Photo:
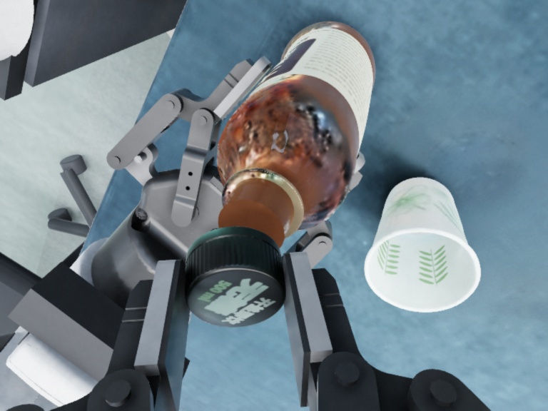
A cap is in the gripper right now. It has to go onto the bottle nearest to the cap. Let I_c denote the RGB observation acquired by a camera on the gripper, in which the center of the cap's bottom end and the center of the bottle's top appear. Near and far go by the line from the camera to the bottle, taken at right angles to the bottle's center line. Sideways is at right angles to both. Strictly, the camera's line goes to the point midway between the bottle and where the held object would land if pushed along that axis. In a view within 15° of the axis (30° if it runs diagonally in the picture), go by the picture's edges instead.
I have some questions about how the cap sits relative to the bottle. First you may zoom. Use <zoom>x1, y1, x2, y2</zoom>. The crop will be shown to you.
<zoom>160, 180, 310, 330</zoom>
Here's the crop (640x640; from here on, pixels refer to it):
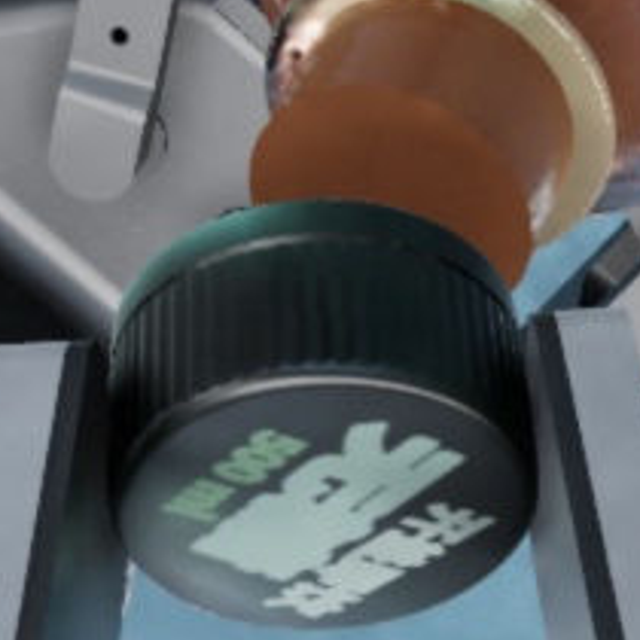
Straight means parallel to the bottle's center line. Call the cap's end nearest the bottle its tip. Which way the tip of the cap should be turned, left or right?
It should be turned to the right.
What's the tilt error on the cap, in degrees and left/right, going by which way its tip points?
22.7° left
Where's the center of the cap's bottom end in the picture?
[318, 341]
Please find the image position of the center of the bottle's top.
[387, 212]
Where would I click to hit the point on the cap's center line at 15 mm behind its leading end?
[322, 503]
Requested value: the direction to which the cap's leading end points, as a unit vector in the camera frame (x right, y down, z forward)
[-0.09, -0.66, 0.75]
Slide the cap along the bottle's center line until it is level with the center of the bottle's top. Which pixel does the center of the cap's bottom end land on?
[388, 215]
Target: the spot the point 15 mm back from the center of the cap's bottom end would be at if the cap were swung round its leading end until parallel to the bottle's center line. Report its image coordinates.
[240, 480]
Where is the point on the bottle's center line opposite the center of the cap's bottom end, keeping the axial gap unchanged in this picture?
[315, 338]
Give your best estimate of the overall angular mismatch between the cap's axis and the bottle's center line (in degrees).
22.8°
